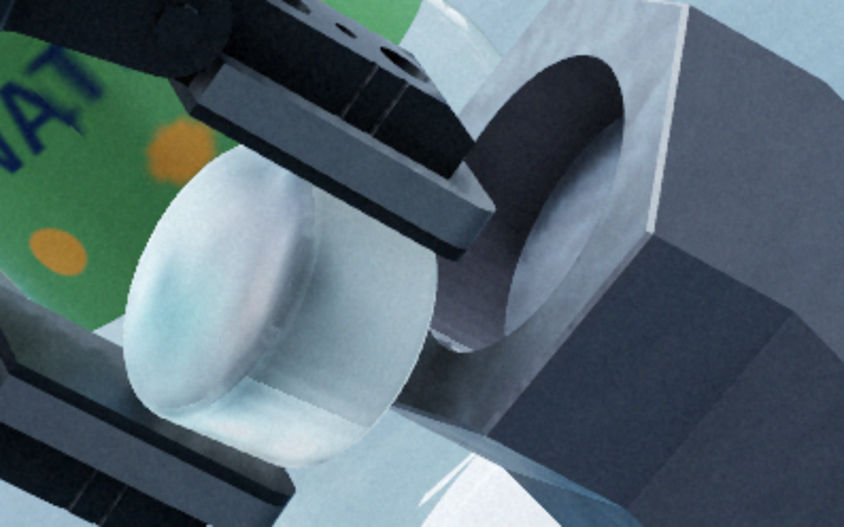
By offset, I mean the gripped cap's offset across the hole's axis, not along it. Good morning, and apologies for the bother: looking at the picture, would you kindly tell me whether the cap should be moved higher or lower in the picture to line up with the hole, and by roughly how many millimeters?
Higher, by 21.5 mm
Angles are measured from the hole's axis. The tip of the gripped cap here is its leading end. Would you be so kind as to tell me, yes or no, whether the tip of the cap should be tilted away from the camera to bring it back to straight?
No
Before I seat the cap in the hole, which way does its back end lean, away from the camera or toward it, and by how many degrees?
Toward the camera, by 8 degrees.
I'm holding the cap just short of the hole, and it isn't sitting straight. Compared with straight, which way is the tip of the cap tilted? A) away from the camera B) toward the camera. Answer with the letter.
A
